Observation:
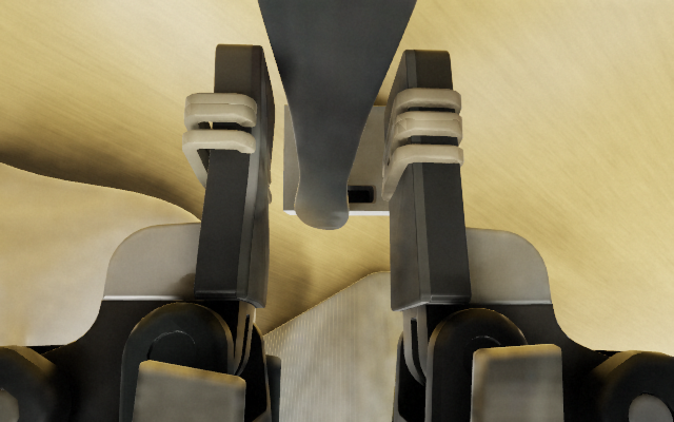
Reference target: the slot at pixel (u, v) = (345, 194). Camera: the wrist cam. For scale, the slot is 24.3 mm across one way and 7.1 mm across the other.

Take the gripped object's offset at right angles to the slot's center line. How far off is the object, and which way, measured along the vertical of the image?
14.0 mm toward the bottom

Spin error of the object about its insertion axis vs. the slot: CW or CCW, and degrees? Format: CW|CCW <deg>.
CW 9

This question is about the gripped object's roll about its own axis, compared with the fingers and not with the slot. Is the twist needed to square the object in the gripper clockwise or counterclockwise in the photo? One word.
counterclockwise

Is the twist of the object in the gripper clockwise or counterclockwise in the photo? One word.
clockwise

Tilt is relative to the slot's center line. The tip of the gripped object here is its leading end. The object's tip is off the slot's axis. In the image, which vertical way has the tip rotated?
Down

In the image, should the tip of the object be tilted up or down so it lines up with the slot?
up

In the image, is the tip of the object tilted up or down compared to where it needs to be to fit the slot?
down

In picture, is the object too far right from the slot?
No

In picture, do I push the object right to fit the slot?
Yes

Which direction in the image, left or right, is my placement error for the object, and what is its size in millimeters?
Left, 10.0 mm
